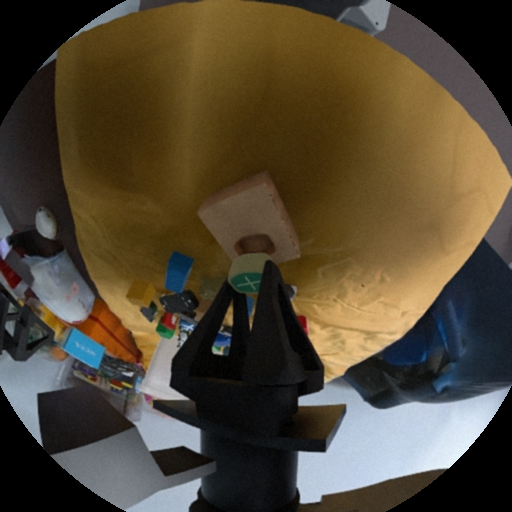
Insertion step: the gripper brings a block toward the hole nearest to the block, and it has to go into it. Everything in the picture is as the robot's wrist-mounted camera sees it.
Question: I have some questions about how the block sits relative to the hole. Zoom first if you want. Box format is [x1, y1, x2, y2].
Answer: [220, 200, 320, 300]
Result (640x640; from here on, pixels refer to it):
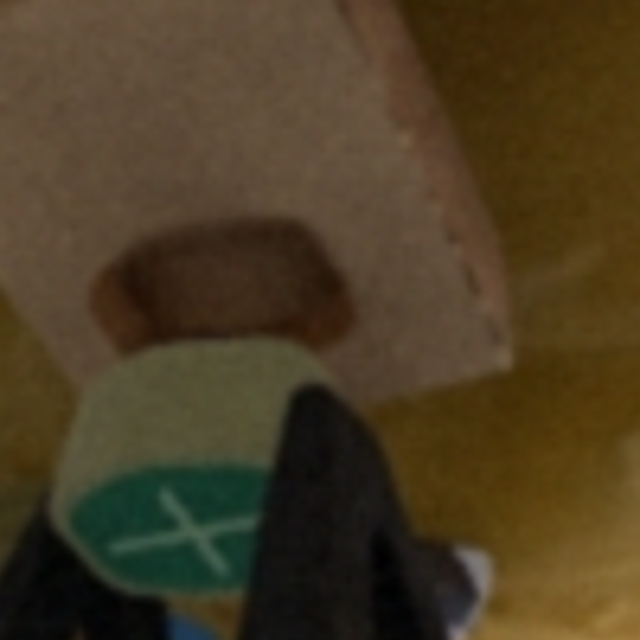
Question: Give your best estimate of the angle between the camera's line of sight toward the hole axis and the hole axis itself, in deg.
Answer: 42 degrees
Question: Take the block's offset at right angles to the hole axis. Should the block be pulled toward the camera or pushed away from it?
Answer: pulled
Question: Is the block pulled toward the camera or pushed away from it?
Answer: pushed
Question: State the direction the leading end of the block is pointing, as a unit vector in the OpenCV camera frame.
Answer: [0.14, -0.69, 0.71]
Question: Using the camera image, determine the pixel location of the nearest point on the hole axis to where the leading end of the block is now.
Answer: (204, 397)
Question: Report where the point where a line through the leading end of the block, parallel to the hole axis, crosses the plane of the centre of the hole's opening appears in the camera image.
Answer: (229, 330)
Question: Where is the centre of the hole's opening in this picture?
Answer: (219, 306)
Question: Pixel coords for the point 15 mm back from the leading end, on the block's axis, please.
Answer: (192, 524)
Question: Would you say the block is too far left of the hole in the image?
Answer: No
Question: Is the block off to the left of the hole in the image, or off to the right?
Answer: It's off to the right.
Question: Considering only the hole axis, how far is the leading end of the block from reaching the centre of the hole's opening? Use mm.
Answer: 15.1 mm
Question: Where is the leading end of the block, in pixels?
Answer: (214, 420)
